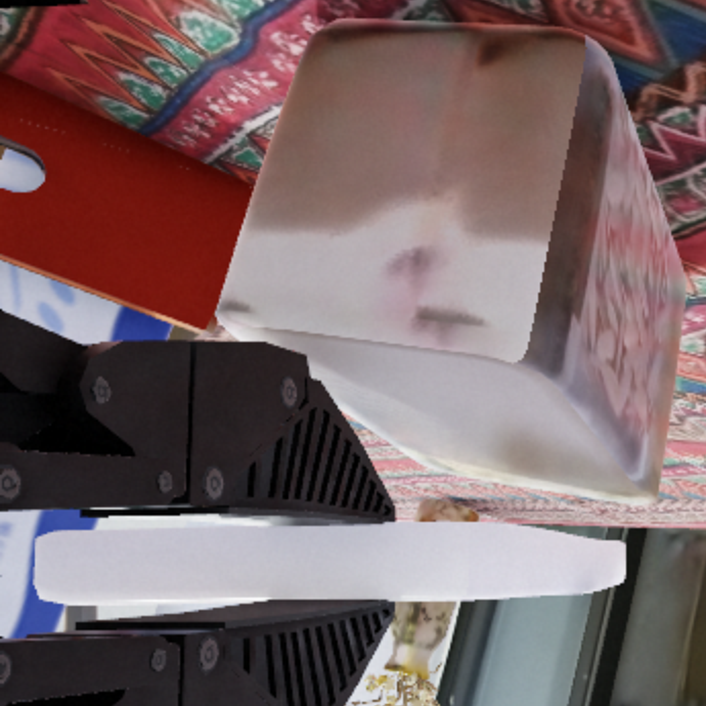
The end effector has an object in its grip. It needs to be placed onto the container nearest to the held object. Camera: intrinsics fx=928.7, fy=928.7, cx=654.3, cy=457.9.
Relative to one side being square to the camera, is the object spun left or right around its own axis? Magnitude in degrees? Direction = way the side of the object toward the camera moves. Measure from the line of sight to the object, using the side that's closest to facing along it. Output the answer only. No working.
25° left
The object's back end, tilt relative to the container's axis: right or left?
right
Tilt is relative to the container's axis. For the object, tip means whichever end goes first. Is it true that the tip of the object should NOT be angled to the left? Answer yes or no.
yes
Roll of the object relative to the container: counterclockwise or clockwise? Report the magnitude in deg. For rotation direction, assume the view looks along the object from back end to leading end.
4° clockwise
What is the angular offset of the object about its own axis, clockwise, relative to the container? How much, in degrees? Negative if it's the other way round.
4
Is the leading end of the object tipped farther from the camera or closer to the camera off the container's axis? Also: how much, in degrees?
5° closer
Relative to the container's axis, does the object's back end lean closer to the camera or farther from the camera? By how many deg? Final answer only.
5° farther
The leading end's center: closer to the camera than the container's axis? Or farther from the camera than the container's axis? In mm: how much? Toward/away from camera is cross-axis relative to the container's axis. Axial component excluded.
Hard to tell from this view: probably between 13.0 mm closer and 1.0 mm closer. A closer look or another angle would help.
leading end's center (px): [378, 532]
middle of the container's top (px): [471, 429]
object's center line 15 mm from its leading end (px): [378, 581]
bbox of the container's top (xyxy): [195, 312, 660, 510]
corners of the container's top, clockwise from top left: [195, 312], [541, 353], [660, 510], [431, 473]
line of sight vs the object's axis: 88°
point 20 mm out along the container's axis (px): [456, 486]
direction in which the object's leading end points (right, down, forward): [-0.02, -0.99, 0.11]
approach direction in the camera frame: [0.21, -0.94, 0.26]
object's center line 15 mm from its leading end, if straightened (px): [364, 579]
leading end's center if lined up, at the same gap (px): [438, 550]
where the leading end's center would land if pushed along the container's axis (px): [415, 408]
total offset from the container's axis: 20.6 mm
